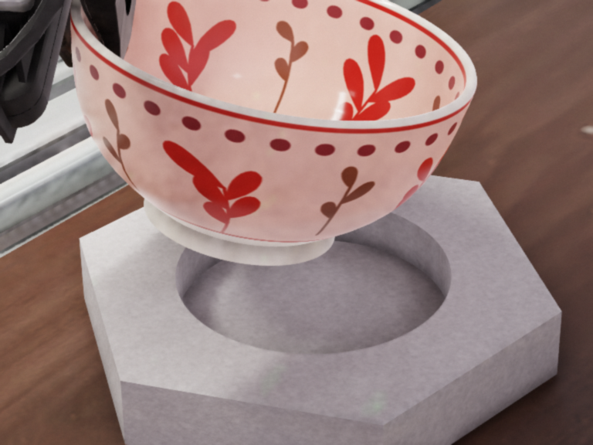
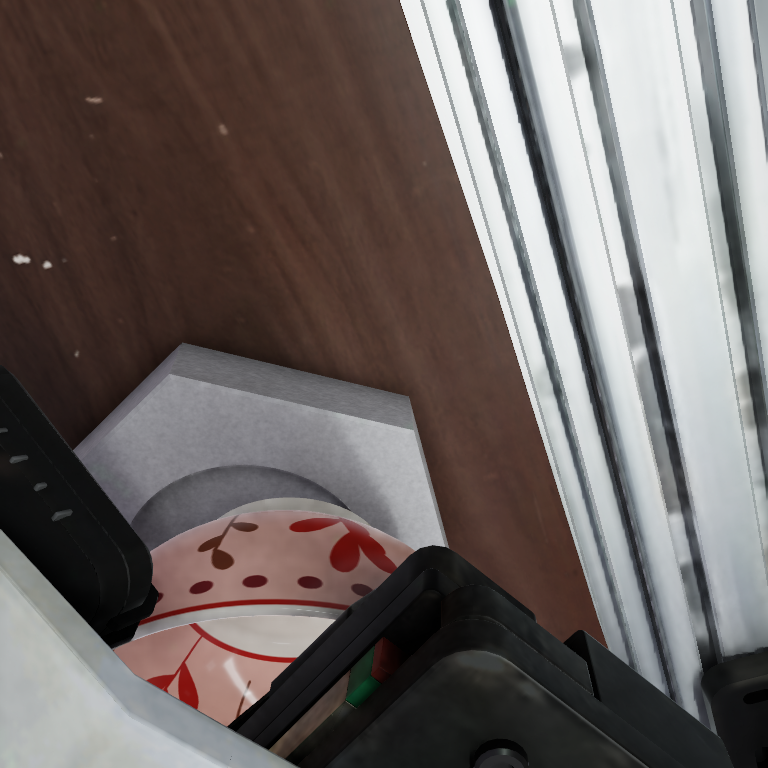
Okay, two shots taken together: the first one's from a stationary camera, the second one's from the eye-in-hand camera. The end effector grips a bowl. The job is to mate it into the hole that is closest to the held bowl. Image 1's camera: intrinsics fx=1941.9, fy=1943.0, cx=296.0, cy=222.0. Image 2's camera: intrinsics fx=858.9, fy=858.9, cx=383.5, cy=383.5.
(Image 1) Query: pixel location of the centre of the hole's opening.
(313, 272)
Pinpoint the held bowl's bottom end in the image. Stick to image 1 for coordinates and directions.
(239, 217)
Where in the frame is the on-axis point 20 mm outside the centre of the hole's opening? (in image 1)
(312, 213)
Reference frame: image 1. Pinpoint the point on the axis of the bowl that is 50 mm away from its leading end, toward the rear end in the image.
(272, 57)
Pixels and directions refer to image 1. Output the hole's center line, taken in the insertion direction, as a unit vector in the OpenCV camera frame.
[0.01, 0.84, 0.54]
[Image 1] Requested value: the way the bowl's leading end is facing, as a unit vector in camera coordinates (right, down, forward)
[-0.19, 0.88, 0.44]
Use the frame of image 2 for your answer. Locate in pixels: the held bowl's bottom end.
(292, 561)
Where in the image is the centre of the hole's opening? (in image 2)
(248, 570)
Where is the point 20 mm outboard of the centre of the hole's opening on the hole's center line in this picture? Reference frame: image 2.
(241, 614)
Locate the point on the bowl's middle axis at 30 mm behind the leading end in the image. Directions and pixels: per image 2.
(287, 651)
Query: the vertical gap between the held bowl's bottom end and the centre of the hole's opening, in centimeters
1.5 cm
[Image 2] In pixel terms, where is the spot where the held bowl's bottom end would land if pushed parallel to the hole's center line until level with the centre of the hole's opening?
(295, 530)
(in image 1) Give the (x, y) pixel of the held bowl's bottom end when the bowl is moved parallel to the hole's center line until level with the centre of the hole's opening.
(241, 261)
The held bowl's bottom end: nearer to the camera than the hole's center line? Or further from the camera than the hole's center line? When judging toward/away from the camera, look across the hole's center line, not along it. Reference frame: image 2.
nearer
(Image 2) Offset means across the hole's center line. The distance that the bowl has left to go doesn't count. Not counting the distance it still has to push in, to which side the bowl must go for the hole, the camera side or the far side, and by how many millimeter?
To the far side, 17 mm.
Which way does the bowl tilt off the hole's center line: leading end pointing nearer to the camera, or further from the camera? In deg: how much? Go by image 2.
nearer, 13 degrees
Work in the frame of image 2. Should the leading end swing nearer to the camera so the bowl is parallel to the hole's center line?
no
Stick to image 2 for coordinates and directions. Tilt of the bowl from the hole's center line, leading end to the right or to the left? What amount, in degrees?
left, 1 degree
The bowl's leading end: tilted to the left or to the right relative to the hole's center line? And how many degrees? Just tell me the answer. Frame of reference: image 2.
left, 1 degree
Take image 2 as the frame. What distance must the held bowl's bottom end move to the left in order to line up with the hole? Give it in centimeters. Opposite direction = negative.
1.3
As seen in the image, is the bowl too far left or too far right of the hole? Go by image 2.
Too far right
